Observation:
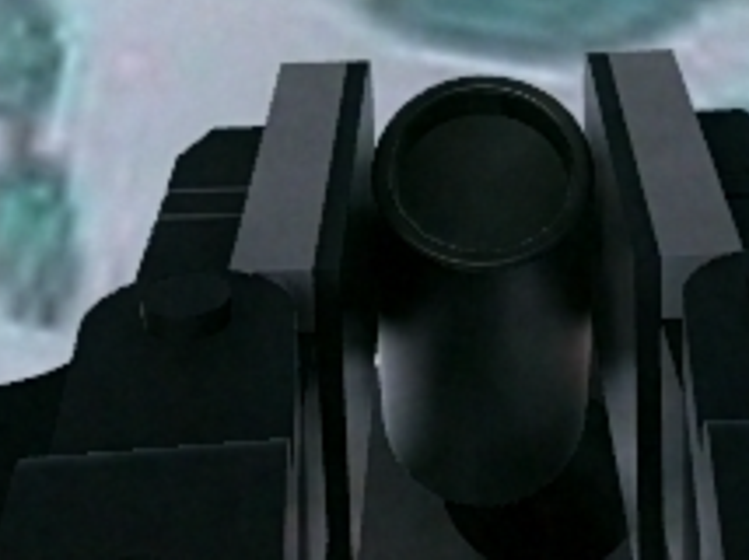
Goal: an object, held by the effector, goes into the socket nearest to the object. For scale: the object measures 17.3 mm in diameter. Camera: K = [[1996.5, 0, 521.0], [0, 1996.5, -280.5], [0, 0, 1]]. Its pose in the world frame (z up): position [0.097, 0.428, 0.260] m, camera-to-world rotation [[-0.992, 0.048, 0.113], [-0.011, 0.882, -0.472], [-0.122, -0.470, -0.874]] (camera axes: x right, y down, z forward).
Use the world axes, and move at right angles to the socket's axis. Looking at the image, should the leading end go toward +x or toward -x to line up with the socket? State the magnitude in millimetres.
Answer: -x, 5.3 mm
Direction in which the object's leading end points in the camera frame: [-0.01, 0.69, 0.73]
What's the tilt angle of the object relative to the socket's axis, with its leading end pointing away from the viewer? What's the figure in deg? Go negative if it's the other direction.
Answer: 8
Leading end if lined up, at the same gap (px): [546, 423]
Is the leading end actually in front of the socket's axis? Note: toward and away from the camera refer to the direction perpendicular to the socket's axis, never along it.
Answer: No
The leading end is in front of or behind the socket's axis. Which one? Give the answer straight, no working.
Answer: Behind
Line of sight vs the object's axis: 24 degrees
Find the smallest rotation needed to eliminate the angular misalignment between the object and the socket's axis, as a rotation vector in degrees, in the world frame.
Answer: [8, -1, 1]
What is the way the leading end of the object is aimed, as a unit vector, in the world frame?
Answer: [0.13, 0.26, -0.96]
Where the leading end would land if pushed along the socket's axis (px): [483, 460]
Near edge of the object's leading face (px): [480, 507]
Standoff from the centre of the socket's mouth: 8.2 mm
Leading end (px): [484, 406]
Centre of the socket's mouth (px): [543, 476]
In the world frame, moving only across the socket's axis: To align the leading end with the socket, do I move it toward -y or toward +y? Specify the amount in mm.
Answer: +y, 1.4 mm
